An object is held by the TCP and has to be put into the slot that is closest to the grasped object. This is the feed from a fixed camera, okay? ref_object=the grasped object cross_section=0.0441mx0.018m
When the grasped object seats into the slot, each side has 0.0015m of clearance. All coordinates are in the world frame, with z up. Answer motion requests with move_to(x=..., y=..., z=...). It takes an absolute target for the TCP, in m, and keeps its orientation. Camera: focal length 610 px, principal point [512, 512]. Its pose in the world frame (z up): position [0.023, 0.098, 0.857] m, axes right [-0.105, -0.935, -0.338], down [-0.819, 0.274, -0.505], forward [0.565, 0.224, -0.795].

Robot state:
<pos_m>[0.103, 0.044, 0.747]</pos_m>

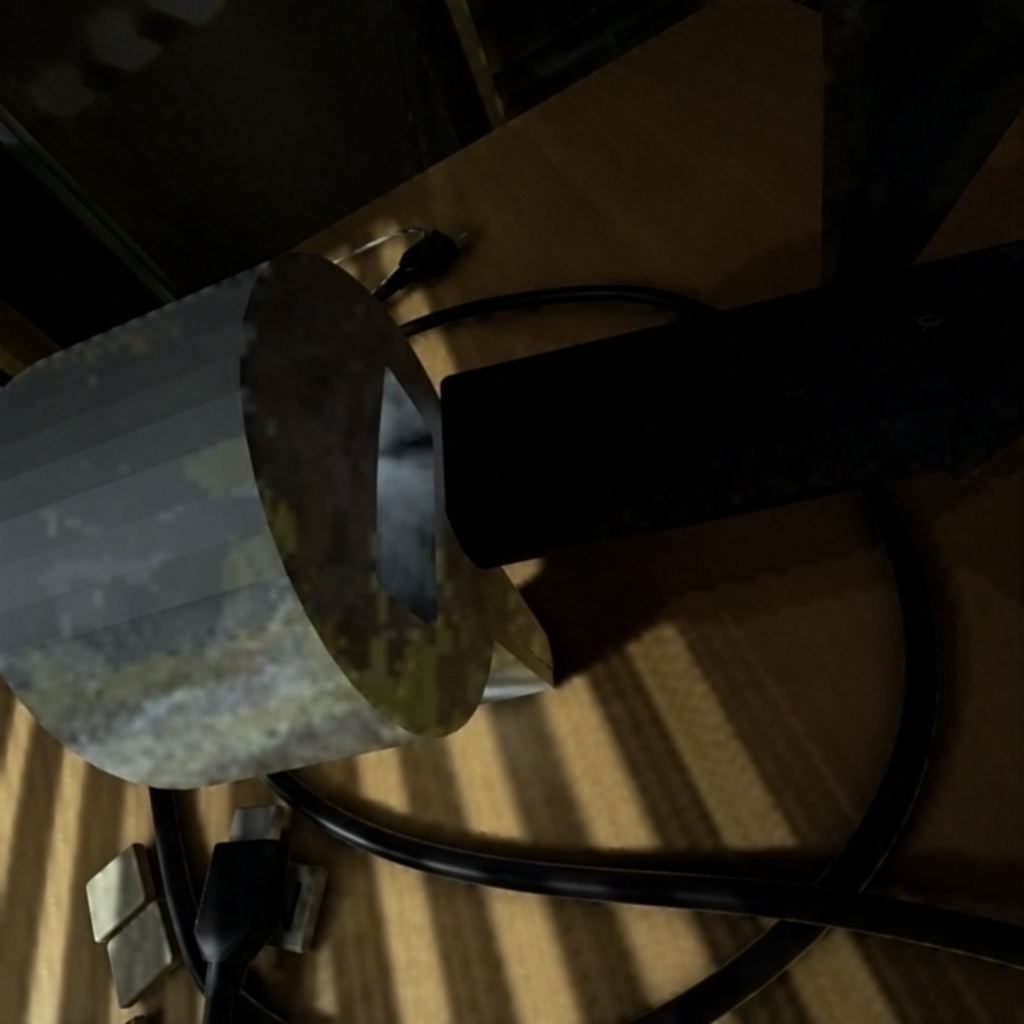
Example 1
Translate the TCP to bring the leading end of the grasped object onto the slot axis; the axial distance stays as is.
move_to(x=0.091, y=0.044, z=0.759)
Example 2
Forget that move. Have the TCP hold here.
move_to(x=0.103, y=0.044, z=0.747)
